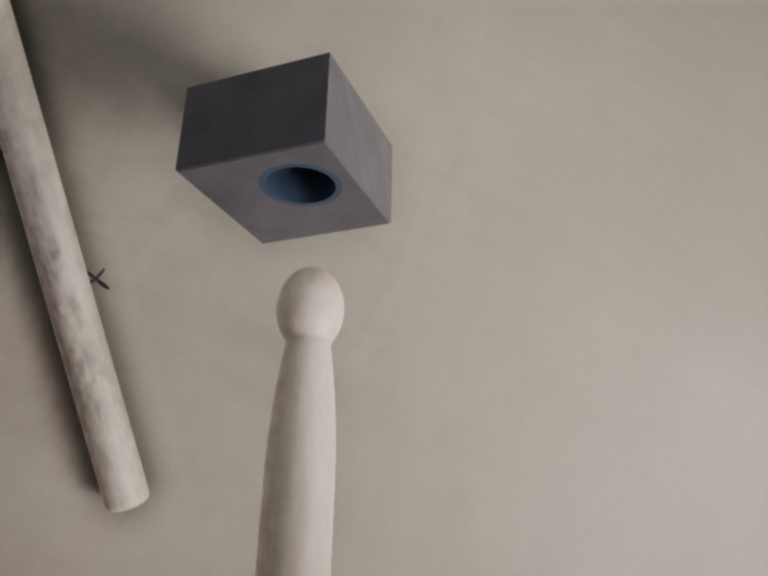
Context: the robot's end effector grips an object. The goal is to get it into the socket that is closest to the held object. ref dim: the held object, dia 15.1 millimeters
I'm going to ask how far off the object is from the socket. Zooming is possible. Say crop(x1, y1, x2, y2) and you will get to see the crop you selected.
crop(140, 130, 520, 510)
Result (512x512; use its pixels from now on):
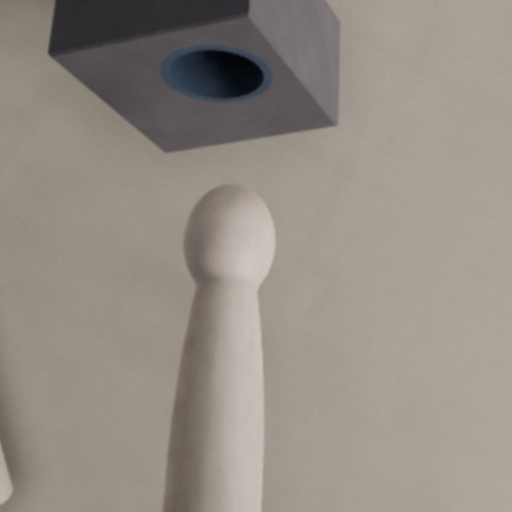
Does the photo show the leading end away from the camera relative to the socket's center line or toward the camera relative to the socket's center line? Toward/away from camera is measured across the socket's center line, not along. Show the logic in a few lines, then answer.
Leading end at (233, 187), socket at (216, 75)
Gap along the axis ≈ 23.0 mm
Pushed straight in, it lands at (240, 68)
Its miss has a component of 9.0 px toward the camera
Scale that way ≈ 2.84 px/mm
Offset = 9.0 / 2.84 = 3.2 mm
Answer: toward
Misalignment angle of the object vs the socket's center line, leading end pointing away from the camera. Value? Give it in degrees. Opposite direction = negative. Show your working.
Leading end at (233, 187)
30 mm back along its center line: (221, 361)
If it were straight, that would be at (222, 361)
The difference has a component of 0.8 px away from the camera
At about 1.58 px/mm, that's 0.8 / 1.58 = 0.5 mm
Its rear end leans asin(0.5 / 30) = 1° that way, so its leading end points toward the camera
Answer: -1
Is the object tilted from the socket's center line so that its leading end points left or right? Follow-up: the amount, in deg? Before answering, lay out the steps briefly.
Leading end at (233, 187)
30 mm back along its center line: (221, 361)
If it were straight, that would be at (222, 361)
The difference has a component of 0.9 px left
At about 6.38 px/mm, that's 0.9 / 6.38 = 0.1 mm
Its rear end leans asin(0.1 / 30) = 0° that way
Answer: 0 degrees
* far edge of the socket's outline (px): (215, 97)
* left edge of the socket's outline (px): (168, 71)
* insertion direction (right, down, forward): [0.02, -0.92, 0.38]
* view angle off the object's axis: 67 degrees
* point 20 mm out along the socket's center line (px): (209, 176)
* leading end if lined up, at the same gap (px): (208, 192)
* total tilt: 1 degree
